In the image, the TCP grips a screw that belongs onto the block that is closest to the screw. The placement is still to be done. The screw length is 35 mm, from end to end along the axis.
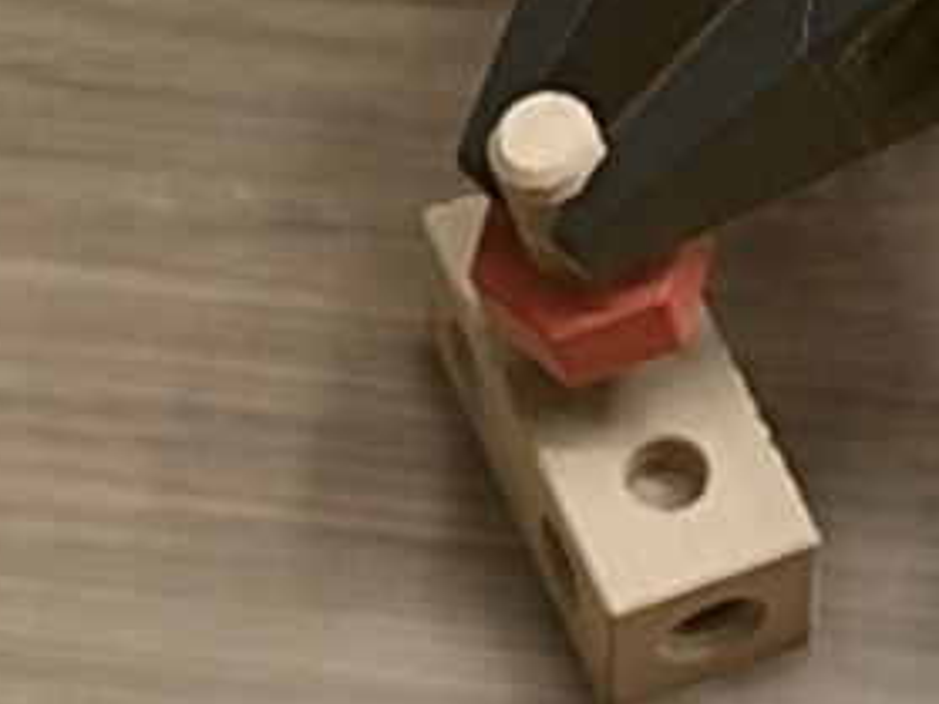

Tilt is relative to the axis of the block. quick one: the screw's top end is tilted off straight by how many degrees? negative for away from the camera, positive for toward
+2°
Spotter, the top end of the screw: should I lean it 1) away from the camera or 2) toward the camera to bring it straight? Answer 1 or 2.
1
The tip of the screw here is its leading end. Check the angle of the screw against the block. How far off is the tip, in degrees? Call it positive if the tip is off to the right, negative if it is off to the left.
+12°
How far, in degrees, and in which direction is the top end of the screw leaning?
12° to the left
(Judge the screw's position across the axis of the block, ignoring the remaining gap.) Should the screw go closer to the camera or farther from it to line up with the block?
Closer
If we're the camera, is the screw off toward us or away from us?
away from us
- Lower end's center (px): (601, 286)
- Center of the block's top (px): (616, 370)
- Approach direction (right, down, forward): [0.05, 0.49, 0.87]
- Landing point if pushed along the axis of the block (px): (600, 342)
